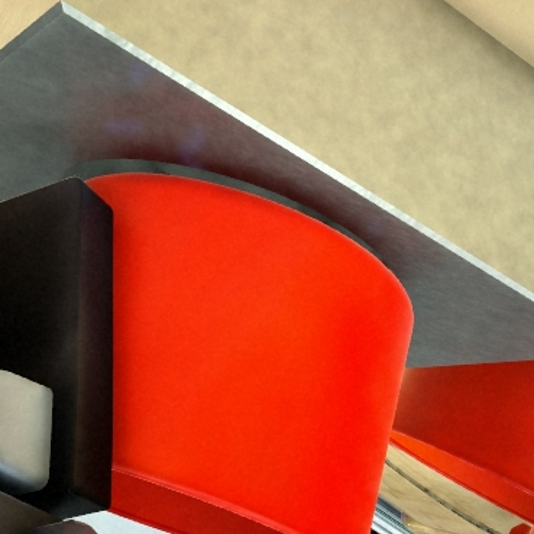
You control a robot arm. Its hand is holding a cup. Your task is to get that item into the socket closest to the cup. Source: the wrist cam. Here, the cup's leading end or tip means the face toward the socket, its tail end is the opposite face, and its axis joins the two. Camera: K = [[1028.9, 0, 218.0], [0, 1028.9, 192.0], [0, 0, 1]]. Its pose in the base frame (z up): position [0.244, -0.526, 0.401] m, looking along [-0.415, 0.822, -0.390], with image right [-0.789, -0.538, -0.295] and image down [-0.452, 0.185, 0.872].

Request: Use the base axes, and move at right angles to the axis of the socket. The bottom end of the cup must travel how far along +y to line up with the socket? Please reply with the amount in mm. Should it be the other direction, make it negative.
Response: 9.2
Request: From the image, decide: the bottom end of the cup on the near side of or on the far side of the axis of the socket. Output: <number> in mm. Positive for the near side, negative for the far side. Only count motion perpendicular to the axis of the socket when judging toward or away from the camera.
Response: 9.3
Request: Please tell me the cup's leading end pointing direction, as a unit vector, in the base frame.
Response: [-0.01, -0.01, -1.00]
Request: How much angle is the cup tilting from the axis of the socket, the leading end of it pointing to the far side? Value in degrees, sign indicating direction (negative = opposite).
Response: -0.1
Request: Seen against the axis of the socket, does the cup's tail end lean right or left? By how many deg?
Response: 0.5 deg left
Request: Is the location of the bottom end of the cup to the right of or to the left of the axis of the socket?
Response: Right
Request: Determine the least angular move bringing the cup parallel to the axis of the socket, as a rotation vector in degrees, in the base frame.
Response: [0, 0, 0]
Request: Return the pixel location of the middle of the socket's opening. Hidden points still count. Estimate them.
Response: (221, 250)
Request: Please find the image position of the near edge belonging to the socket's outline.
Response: (242, 180)
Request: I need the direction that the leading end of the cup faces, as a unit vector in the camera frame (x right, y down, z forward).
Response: [0.30, -0.87, 0.39]
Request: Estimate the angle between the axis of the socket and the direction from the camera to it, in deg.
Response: 70.1
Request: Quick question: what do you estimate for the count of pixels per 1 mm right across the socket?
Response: 6.8
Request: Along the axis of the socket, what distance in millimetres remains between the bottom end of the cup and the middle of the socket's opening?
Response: 3.5 mm
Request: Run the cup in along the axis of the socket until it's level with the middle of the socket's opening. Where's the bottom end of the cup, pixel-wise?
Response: (243, 233)
